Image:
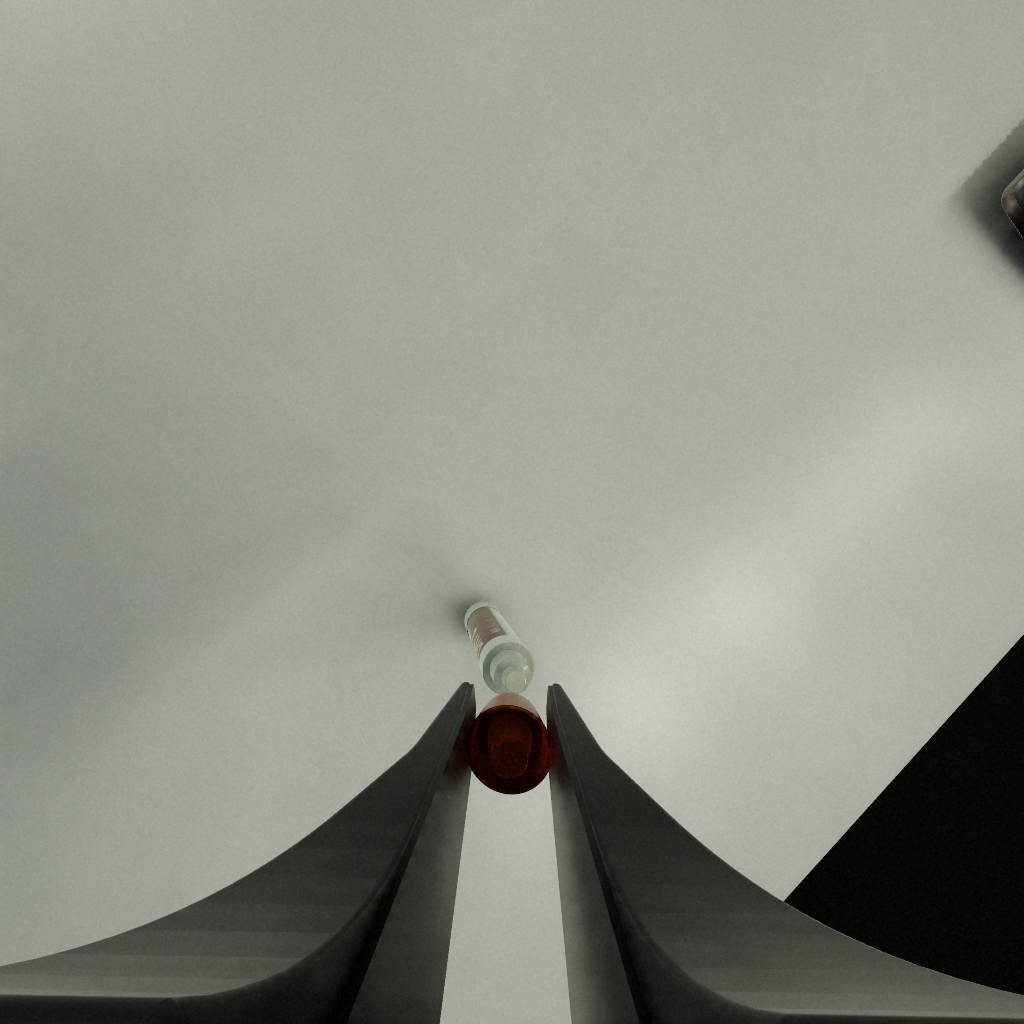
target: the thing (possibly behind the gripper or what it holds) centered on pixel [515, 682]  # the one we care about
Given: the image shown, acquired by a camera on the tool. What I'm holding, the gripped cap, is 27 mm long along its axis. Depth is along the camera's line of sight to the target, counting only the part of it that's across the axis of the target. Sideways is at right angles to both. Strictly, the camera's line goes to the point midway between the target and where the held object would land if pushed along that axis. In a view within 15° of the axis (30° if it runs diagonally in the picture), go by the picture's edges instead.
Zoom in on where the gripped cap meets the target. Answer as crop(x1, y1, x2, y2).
crop(420, 630, 570, 780)
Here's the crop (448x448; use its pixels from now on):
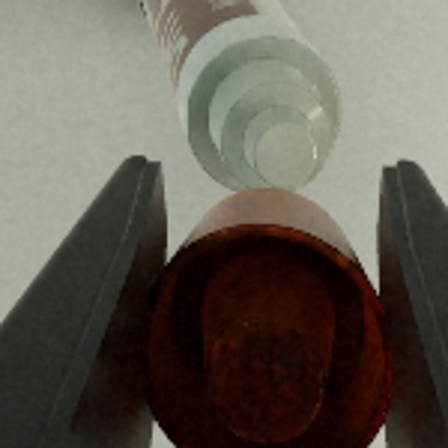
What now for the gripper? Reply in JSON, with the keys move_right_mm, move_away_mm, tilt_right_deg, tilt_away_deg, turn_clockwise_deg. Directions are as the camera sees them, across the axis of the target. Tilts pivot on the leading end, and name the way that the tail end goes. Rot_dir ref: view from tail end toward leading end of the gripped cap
{"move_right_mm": 6.5, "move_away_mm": 0.1, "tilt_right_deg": 11, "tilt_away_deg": 10, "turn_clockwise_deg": 0}
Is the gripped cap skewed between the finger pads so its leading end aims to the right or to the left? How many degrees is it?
3 deg right
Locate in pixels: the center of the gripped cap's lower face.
[271, 275]
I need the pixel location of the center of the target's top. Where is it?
[285, 156]
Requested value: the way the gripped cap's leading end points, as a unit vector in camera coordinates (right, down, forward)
[0.07, 0.07, 1.00]
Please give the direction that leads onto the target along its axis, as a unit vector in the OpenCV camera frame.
[-0.18, 0.02, 0.98]
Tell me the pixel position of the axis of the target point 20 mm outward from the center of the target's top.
[327, 220]
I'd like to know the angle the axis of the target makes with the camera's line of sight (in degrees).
19
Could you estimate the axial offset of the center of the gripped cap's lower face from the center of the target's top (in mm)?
24.0
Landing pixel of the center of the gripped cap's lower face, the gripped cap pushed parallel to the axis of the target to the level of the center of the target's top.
[228, 191]
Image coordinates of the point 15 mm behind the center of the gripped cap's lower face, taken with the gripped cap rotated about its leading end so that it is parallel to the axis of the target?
[306, 344]
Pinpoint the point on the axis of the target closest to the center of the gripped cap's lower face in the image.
[337, 234]
